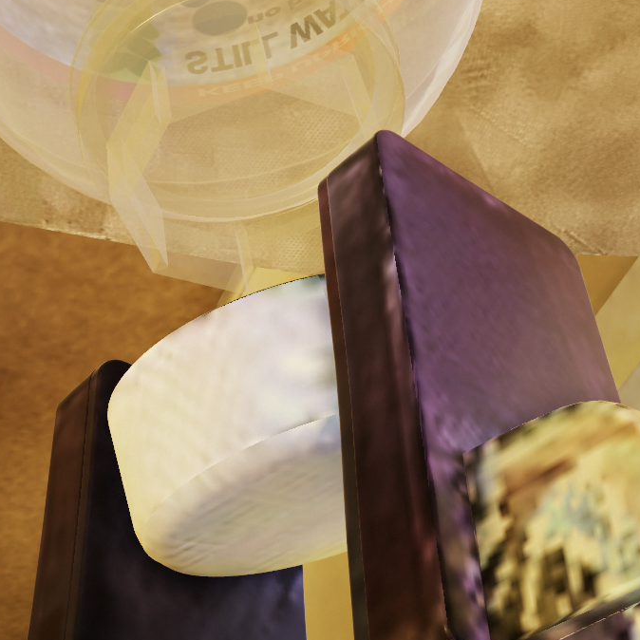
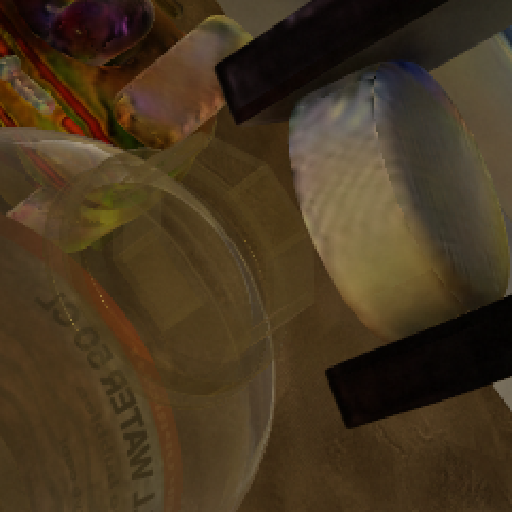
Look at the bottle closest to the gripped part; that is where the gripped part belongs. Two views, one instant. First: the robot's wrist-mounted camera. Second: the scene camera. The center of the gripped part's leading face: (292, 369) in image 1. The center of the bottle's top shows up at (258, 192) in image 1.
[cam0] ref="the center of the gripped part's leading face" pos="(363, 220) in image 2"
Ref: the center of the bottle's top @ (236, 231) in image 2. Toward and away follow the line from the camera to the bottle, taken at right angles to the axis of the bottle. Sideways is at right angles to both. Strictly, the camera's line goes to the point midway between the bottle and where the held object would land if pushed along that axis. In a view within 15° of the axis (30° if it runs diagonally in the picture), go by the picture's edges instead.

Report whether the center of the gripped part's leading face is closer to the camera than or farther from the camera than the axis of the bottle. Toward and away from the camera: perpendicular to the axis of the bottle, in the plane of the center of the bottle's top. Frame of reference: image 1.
farther
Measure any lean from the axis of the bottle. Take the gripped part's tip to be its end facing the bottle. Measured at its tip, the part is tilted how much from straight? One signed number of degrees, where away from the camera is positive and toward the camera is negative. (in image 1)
-15.7°
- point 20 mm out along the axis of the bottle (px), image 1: (299, 385)
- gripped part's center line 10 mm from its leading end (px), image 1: (331, 492)
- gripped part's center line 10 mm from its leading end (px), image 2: (445, 185)
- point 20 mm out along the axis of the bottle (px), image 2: (358, 143)
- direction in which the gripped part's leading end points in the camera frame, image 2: [-0.86, 0.27, 0.42]
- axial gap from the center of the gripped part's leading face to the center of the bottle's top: 12.0 mm
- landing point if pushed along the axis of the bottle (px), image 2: (291, 269)
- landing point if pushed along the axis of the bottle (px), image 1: (269, 260)
